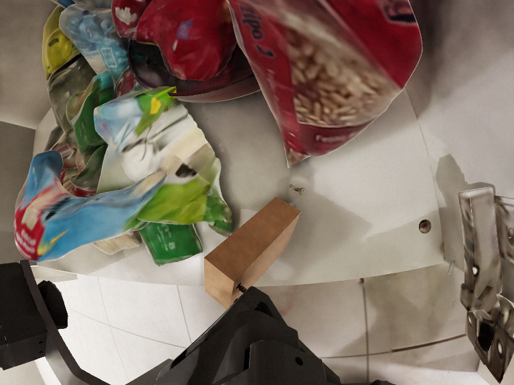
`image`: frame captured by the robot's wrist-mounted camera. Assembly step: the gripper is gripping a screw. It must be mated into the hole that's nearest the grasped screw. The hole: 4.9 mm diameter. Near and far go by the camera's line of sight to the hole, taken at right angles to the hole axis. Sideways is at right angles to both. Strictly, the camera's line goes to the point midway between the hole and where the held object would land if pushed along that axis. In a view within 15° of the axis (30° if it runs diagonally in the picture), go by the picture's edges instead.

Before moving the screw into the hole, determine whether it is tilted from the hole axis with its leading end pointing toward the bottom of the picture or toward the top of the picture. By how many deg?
Can't tell exactly from this view: probably between 25° up and 7° down. A closer look or another angle would help.
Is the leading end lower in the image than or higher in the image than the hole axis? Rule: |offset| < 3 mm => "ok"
ok
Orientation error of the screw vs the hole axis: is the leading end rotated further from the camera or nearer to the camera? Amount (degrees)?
Unclear from this view: somewhere between 26° nearer and 12° further. I'd look again from closer, or from another side.
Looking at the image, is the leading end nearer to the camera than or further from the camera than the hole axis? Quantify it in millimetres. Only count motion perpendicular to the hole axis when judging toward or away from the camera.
Hard to tell from this view: probably between 6.0 mm nearer and 7.0 mm further. A closer look or another angle would help.
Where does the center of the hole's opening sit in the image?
(238, 285)
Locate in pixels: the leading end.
(239, 286)
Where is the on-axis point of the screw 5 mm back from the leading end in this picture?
(245, 291)
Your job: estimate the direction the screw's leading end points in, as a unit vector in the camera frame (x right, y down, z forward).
[-0.78, -0.50, 0.38]
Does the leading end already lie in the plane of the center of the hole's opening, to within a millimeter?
yes
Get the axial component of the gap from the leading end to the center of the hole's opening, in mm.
0.1 mm
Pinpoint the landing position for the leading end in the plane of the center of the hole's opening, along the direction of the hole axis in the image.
(239, 286)
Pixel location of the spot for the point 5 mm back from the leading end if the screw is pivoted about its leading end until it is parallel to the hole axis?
(245, 290)
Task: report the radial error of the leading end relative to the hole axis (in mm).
1.6 mm
